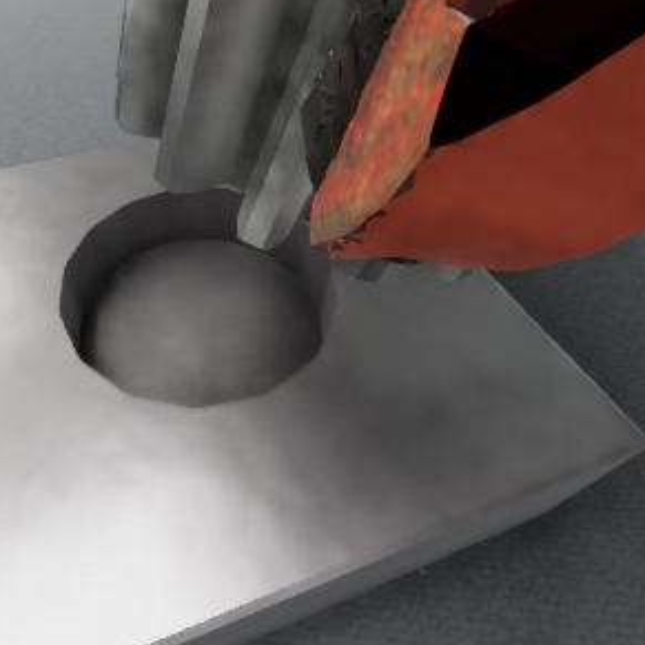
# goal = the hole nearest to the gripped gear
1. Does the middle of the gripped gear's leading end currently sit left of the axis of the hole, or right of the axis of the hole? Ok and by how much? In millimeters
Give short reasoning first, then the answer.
Bottom at (315, 128), hole at (198, 275)
Gap along the axis ≈ 34.7 mm
Pushed straight in, it lands at (284, 318)
Its miss has a component of 87.9 px right
Scale that way ≈ 6.18 px/mm
Offset = 87.9 / 6.18 = 14.2 mm
=> Right, 14.2 mm
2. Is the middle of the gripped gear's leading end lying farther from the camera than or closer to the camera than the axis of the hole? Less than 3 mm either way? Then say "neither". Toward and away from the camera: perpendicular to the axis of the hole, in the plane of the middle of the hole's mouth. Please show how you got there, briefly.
Bottom at (315, 128), hole at (198, 275)
Gap along the axis ≈ 34.7 mm
Pushed straight in, it lands at (284, 318)
Its miss has a component of 38.2 px closer to the camera
Scale that way ≈ 4.94 px/mm
Offset = 38.2 / 4.94 = 7.7 mm
=> Closer
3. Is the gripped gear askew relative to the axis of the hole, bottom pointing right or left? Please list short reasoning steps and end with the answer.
Bottom at (315, 128)
10 mm back along its center line: (356, 36)
If it were straight, that would be at (330, 34)
The difference has a component of 27.1 px right
At about 11.15 px/mm, that's 27.1 / 11.15 = 2.4 mm
Its upper end leans asin(2.4 / 10) = 14° that way, so its bottom points left
=> Left
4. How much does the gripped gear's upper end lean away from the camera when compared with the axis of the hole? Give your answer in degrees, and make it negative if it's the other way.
2
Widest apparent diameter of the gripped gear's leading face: 424 px
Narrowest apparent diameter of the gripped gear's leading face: 207 px
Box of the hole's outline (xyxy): [59, 187, 337, 407]
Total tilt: 14 degrees
